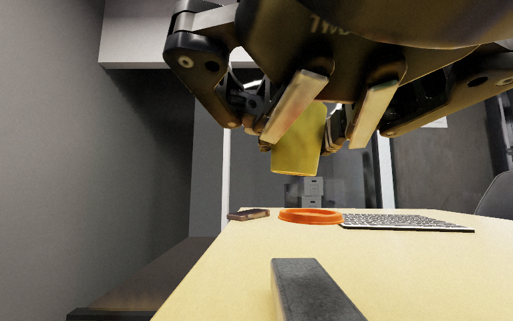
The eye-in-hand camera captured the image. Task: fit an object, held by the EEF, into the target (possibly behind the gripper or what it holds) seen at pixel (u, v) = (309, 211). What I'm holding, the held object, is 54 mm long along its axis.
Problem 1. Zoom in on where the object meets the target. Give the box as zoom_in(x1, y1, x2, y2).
zoom_in(200, 80, 380, 260)
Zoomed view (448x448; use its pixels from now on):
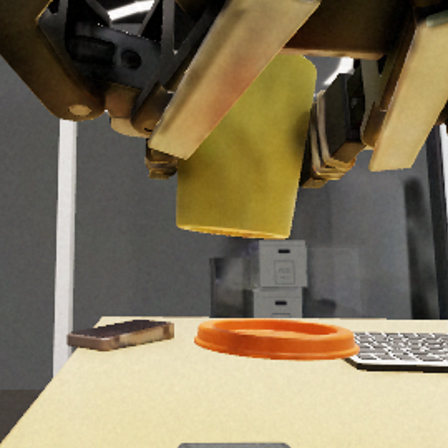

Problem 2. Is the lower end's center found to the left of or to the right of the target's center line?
left

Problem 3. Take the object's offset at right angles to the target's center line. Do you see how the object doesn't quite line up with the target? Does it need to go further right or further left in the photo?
It needs to go further right.

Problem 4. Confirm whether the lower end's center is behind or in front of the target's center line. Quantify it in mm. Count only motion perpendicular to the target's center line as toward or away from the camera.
Can't tell exactly from this view: somewhere between 19.0 mm in front and 2.0 mm in front. A closer look or another angle would help.

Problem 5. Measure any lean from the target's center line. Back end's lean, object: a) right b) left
a

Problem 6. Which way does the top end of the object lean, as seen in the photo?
Right

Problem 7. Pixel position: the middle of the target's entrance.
[273, 326]

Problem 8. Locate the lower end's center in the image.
[231, 232]

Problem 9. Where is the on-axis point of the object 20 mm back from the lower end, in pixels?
[237, 172]

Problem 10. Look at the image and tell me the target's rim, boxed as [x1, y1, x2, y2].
[214, 319, 336, 335]

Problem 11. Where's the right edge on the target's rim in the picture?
[336, 329]

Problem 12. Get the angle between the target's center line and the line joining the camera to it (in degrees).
83 degrees

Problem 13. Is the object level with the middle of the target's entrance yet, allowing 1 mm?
no

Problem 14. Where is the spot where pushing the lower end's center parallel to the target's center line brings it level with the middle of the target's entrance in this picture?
[232, 329]
